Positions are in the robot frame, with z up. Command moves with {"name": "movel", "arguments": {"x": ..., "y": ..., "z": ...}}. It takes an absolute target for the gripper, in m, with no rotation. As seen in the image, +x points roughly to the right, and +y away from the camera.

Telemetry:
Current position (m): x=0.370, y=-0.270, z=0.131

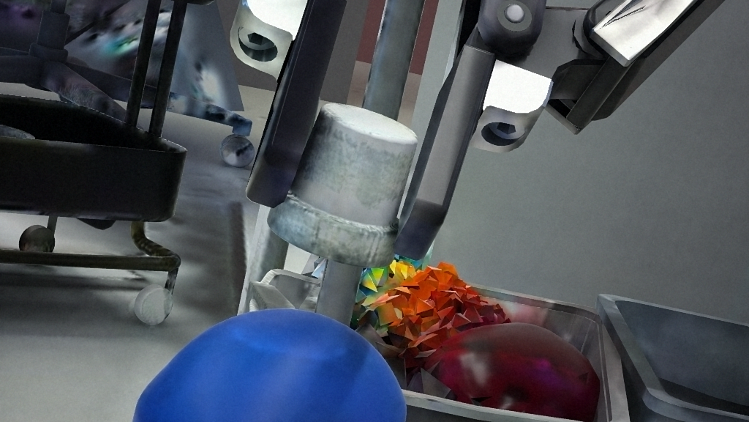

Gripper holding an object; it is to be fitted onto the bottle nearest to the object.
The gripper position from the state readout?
x=0.370, y=-0.270, z=0.131
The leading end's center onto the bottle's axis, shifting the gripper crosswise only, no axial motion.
{"name": "movel", "arguments": {"x": 0.369, "y": -0.265, "z": 0.131}}
